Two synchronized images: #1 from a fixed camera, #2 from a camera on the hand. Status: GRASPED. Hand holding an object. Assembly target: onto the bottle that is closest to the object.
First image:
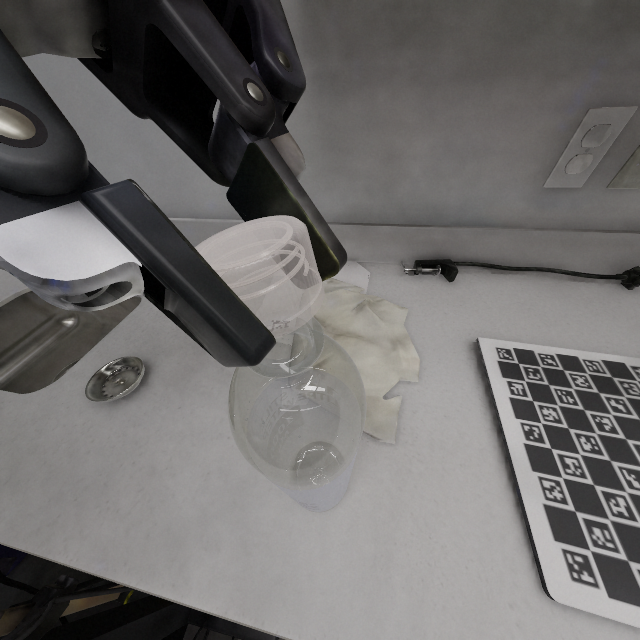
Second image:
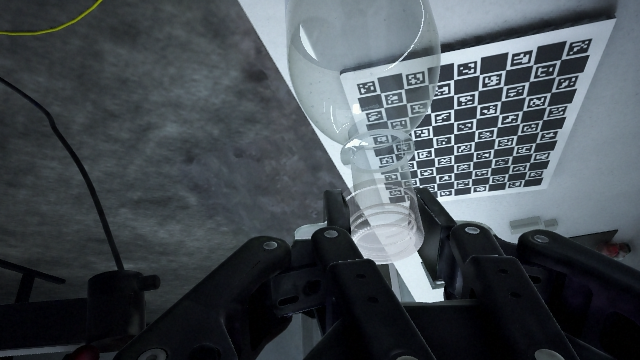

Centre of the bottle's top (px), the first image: [282, 336]
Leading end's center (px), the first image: [272, 302]
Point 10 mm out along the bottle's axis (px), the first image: [277, 317]
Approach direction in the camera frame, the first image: [0.05, 0.69, 0.72]
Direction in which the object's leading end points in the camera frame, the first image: [0.22, 0.72, 0.66]
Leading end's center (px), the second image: [377, 203]
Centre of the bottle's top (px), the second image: [377, 157]
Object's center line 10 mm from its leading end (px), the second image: [380, 224]
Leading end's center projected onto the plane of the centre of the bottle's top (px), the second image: [370, 161]
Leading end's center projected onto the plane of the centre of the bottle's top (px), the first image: [284, 344]
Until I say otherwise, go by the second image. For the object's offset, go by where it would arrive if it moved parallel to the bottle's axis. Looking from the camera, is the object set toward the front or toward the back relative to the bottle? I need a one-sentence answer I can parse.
It is set toward the back.
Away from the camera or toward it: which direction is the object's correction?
Toward the camera.
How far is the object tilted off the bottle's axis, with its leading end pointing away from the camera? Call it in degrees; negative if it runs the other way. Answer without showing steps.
11
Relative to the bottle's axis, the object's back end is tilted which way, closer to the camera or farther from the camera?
Closer
